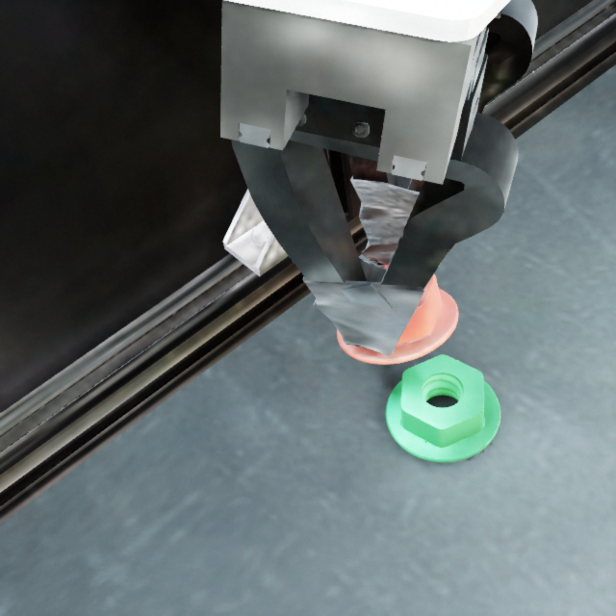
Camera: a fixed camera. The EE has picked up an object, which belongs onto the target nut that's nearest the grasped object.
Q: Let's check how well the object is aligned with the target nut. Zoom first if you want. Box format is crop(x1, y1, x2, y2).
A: crop(240, 260, 500, 520)
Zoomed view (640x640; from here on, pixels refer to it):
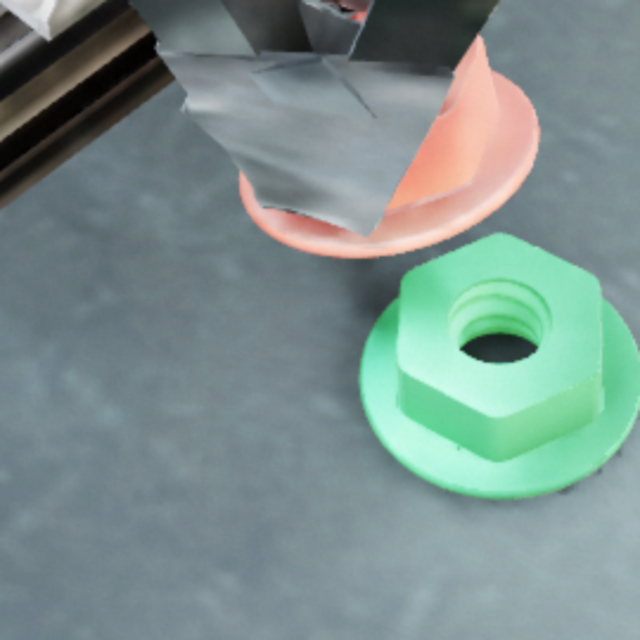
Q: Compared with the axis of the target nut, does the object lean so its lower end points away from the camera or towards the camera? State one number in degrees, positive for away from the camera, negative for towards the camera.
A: -13
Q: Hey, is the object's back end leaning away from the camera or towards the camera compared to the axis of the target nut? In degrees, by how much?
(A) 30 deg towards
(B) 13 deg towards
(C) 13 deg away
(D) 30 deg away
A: C
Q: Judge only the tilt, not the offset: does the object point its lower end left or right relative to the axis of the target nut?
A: Right
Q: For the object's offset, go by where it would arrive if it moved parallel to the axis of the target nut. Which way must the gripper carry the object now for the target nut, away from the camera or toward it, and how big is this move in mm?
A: Toward the camera, 6.2 mm.
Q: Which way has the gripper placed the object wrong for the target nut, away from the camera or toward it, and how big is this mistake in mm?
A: Away from the camera, 6.2 mm.
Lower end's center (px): [388, 160]
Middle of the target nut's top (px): [498, 319]
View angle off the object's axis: 53 deg
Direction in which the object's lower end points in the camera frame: [0.26, 0.78, 0.57]
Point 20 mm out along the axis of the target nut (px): [496, 216]
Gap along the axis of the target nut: 23.1 mm
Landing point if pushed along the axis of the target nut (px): [397, 281]
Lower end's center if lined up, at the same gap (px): [496, 199]
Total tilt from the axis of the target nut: 16 deg
